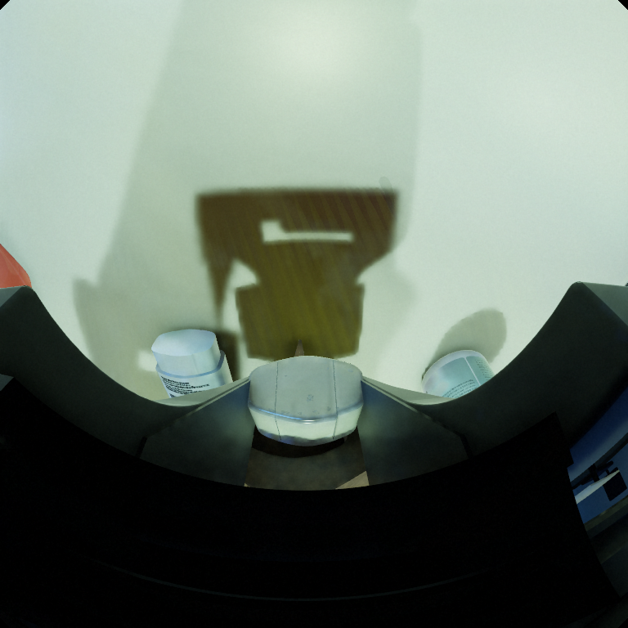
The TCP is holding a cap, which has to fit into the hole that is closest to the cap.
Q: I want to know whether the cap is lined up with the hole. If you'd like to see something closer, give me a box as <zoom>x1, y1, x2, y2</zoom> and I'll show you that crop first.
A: <zoom>210, 280, 420, 490</zoom>
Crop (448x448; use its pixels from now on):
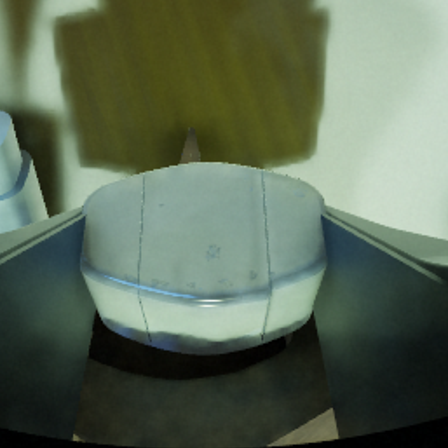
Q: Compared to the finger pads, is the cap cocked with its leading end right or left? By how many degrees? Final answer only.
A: 1 degree right
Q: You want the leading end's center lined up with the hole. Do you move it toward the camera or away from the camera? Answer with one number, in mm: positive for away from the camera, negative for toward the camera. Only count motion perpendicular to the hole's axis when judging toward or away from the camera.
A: -3.5
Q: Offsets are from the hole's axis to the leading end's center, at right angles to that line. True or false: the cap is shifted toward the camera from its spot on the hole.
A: False
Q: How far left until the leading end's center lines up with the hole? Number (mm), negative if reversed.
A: +5.5
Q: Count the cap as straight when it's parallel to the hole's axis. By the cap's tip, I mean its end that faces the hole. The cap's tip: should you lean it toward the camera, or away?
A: toward
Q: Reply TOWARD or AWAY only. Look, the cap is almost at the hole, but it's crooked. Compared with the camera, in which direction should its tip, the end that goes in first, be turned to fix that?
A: TOWARD
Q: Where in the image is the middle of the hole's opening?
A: (182,316)
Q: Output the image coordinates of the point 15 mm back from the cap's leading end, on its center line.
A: (203,255)
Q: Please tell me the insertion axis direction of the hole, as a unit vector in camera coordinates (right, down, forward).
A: [0.02, 0.83, 0.55]
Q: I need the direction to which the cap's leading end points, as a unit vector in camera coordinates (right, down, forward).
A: [0.00, 0.69, 0.73]
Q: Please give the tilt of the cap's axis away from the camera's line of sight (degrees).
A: 24
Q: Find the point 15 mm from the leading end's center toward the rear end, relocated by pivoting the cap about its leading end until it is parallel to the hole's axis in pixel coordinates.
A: (202,241)
